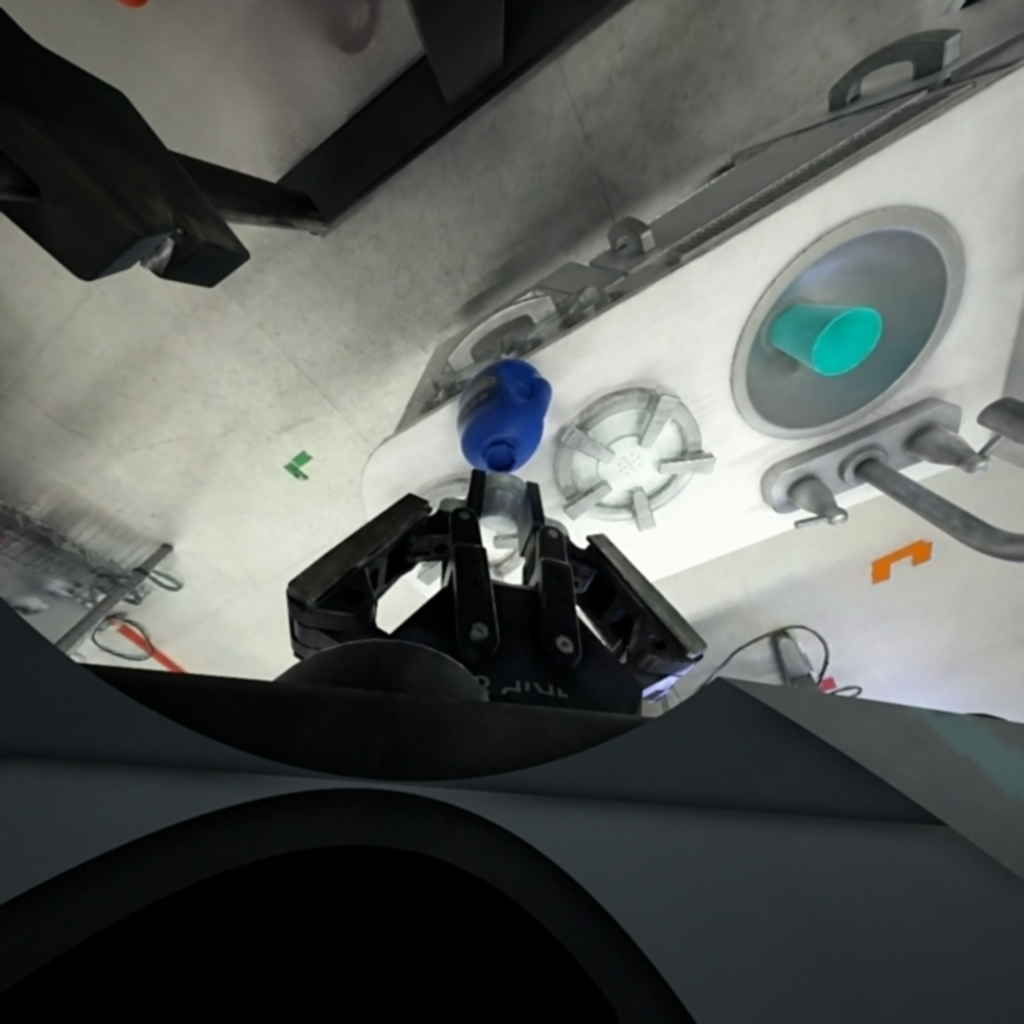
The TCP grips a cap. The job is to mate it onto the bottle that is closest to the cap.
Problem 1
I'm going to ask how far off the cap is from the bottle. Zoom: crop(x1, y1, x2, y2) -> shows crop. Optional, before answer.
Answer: crop(440, 420, 580, 560)
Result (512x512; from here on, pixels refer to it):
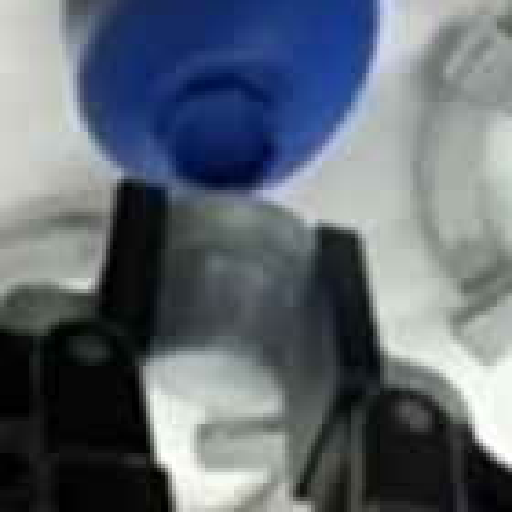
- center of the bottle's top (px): [223, 146]
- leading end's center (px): [229, 234]
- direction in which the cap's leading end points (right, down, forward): [0.09, -0.89, 0.45]
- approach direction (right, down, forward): [-0.04, -0.59, 0.81]
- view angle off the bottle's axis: 28°
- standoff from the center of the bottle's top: 26.6 mm
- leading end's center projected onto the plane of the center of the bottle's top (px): [225, 146]
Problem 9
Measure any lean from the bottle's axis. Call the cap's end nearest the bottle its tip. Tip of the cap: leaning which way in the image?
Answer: Right
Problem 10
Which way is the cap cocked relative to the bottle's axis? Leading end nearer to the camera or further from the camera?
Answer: nearer
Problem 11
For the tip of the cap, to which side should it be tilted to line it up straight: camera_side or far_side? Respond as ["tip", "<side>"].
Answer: ["tip", "far_side"]
